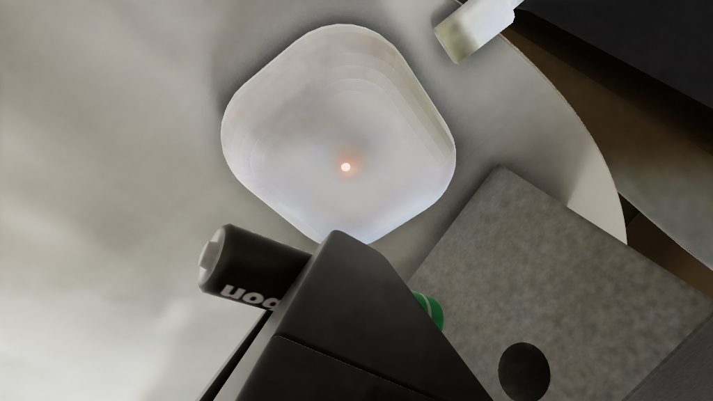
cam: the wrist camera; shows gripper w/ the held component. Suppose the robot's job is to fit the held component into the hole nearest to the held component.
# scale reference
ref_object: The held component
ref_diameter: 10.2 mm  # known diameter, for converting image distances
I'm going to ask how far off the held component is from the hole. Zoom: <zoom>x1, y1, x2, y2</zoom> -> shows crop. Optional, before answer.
<zoom>350, 171, 580, 401</zoom>
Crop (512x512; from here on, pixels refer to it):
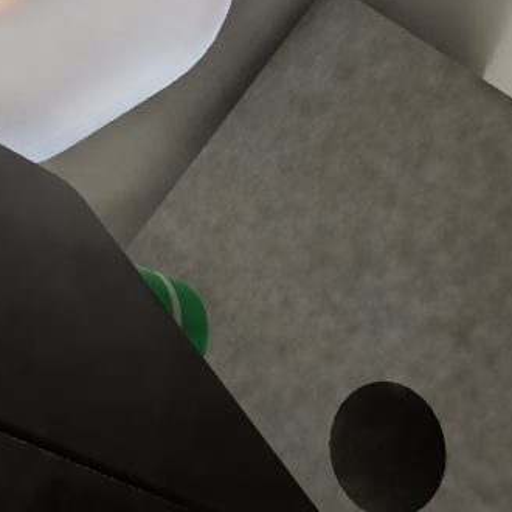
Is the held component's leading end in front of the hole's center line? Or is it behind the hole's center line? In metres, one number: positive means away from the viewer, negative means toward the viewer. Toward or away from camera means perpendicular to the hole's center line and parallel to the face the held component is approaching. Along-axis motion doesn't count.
0.0009
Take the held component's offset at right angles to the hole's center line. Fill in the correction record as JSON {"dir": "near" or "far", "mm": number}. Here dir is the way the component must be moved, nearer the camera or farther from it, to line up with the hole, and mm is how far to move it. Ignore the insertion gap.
{"dir": "near", "mm": 0.9}
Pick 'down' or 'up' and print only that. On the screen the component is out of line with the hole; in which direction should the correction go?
down
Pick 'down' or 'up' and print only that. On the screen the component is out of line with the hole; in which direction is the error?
up
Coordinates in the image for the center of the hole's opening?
(384, 447)
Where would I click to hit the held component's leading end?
(168, 340)
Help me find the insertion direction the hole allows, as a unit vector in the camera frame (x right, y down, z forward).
[0.79, 0.38, 0.48]
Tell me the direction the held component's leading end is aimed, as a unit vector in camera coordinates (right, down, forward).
[0.79, 0.37, 0.49]
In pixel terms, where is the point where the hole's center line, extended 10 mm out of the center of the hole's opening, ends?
(323, 429)
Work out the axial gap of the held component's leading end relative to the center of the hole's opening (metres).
0.0318 m
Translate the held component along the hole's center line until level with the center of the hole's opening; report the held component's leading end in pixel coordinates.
(383, 411)
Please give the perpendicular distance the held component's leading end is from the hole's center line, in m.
0.0035 m
